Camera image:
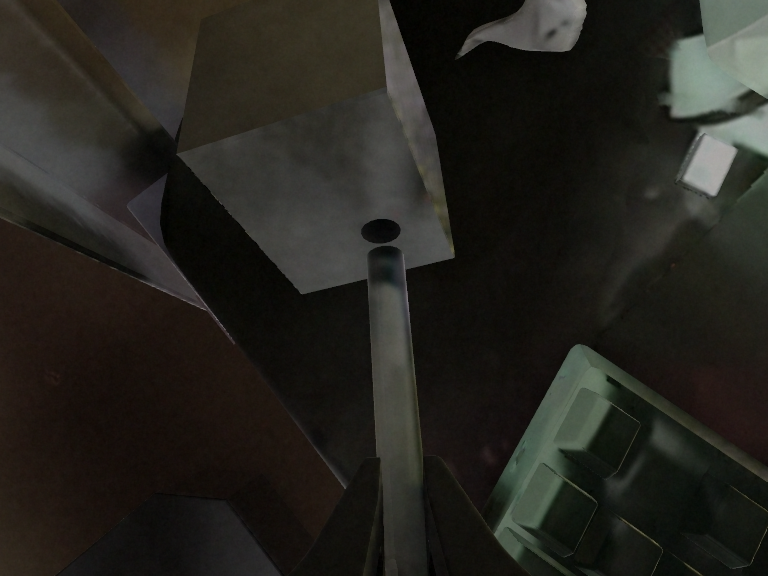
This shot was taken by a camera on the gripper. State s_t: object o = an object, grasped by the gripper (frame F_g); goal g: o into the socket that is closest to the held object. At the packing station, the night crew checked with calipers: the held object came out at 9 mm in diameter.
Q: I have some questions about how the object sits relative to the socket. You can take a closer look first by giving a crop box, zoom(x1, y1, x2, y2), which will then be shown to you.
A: zoom(290, 160, 500, 370)
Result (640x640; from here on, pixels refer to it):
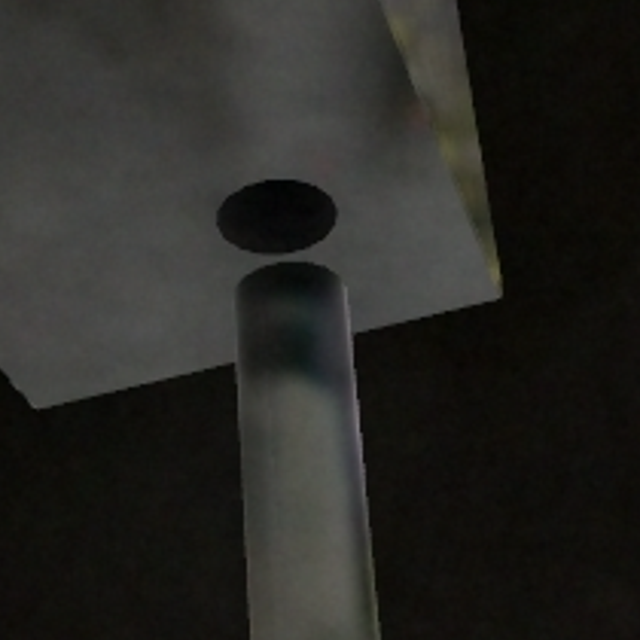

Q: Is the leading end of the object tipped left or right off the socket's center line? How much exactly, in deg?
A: 0 degrees

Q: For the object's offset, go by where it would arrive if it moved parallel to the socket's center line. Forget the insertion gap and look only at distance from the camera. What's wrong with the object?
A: Too far from the camera.

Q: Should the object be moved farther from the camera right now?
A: No
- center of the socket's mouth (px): (277, 218)
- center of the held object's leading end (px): (288, 275)
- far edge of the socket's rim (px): (280, 254)
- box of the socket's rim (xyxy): [216, 179, 337, 254]
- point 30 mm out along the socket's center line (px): (302, 551)
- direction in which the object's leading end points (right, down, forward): [-0.06, -0.84, 0.54]
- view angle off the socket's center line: 52 degrees
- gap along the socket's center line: 3 mm
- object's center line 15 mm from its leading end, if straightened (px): (300, 433)
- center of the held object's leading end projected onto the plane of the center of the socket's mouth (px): (285, 245)
